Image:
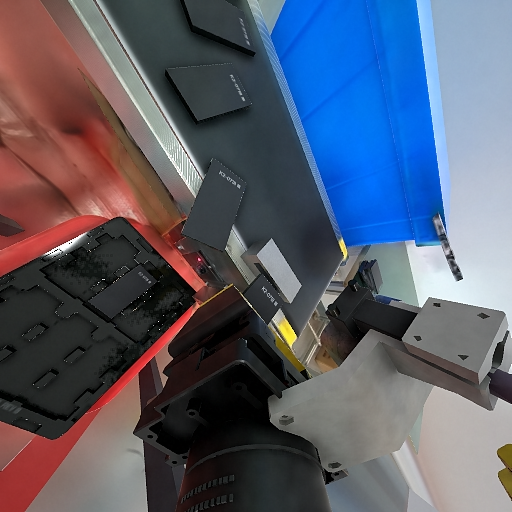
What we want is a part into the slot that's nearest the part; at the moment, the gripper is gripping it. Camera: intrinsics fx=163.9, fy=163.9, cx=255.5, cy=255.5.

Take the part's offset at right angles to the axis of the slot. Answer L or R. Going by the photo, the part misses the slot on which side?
R
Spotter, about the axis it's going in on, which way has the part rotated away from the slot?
Counterclockwise
